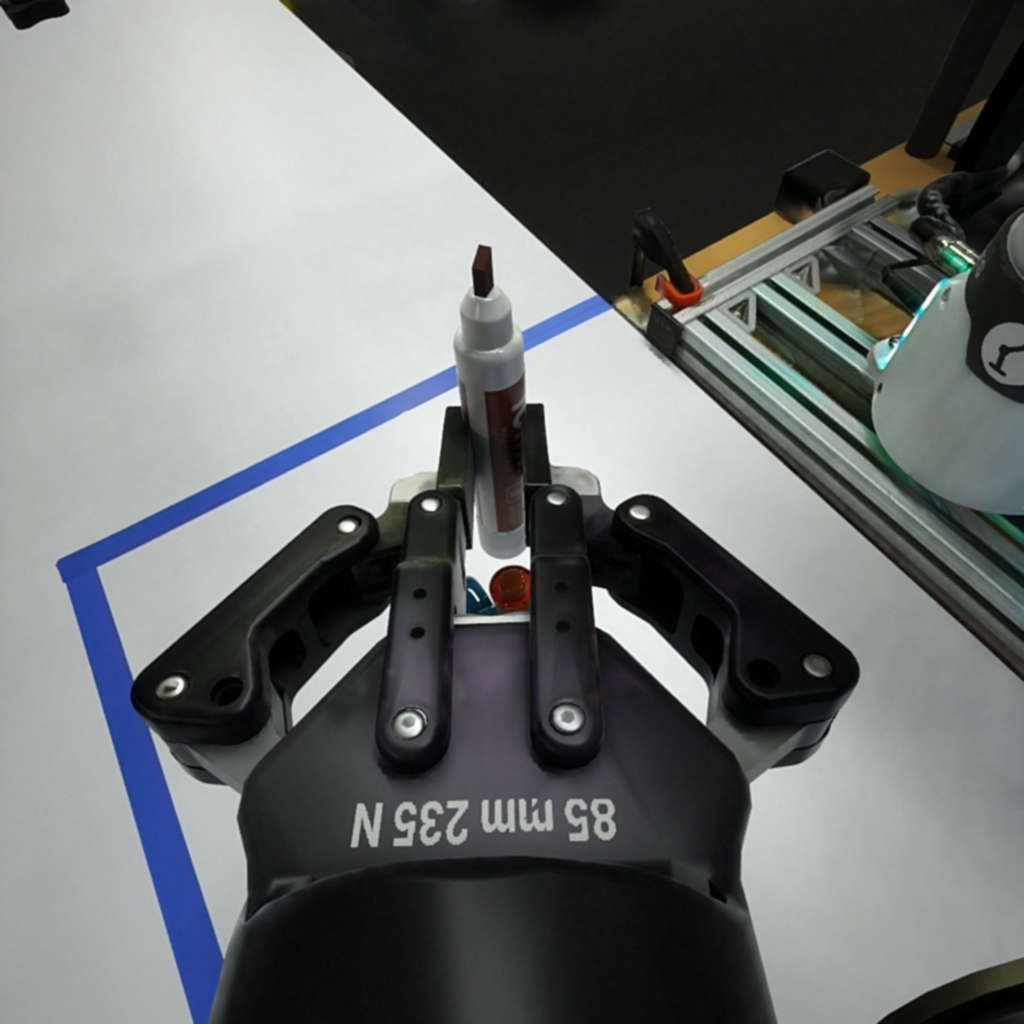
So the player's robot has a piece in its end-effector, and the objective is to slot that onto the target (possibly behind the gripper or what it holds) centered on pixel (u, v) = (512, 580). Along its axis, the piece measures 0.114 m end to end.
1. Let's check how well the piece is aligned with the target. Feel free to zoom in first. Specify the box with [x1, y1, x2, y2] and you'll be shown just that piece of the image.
[420, 450, 600, 630]
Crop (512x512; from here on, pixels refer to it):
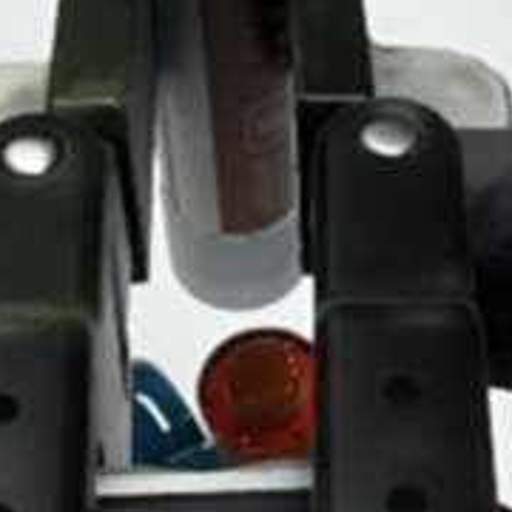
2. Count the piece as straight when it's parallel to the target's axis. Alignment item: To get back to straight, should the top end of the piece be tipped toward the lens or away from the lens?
The top end should be tipped 4° toward the lens.
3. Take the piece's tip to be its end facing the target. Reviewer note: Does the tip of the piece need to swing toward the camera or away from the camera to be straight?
The tip needs to swing 4° away from the camera.
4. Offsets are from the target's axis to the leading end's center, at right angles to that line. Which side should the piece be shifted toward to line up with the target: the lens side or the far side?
the lens side
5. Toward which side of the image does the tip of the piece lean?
Left
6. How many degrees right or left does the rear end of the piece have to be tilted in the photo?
2° left.
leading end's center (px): (240, 251)
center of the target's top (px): (263, 371)
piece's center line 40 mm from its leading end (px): (224, 52)
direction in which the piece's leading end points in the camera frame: [0.04, 0.57, 0.82]
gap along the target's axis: 18.7 mm
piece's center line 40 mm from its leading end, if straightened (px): (216, 72)
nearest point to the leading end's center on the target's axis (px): (255, 307)
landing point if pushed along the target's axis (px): (249, 317)
